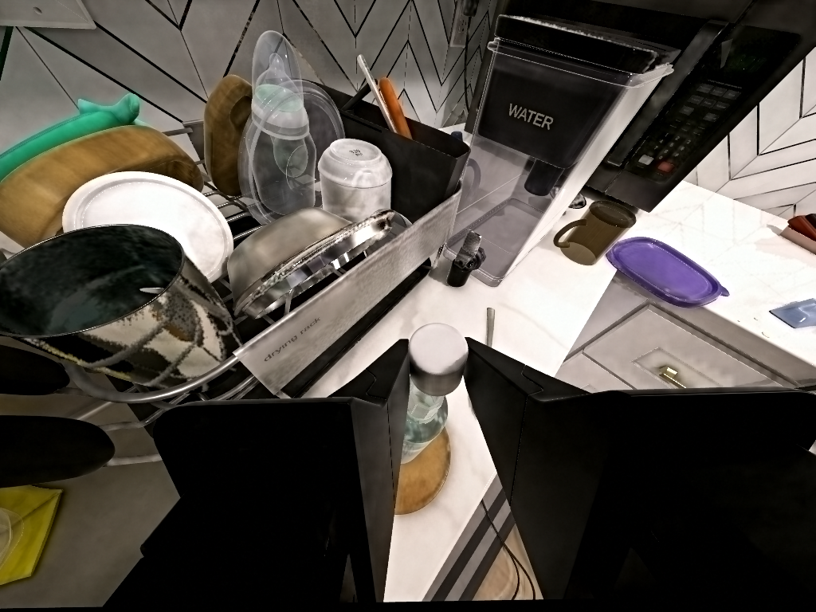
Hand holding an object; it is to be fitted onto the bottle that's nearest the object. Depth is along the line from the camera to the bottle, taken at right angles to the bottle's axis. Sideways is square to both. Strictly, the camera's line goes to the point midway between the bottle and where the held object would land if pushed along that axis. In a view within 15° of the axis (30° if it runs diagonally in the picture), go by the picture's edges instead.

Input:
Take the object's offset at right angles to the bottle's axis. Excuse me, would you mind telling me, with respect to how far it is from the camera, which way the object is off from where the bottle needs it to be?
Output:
Too far from the camera
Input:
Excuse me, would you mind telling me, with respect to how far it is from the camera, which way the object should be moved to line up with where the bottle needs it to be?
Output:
Nearer the camera
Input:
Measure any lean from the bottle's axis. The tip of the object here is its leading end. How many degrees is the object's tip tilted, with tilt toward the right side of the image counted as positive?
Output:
9.2°
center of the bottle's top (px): (427, 391)
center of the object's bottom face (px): (435, 370)
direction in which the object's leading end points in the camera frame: [0.05, 0.63, 0.77]
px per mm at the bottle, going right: 2.1
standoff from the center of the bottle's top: 19 mm
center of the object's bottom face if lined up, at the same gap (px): (436, 376)
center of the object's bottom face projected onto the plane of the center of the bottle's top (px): (427, 385)
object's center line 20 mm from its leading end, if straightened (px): (447, 349)
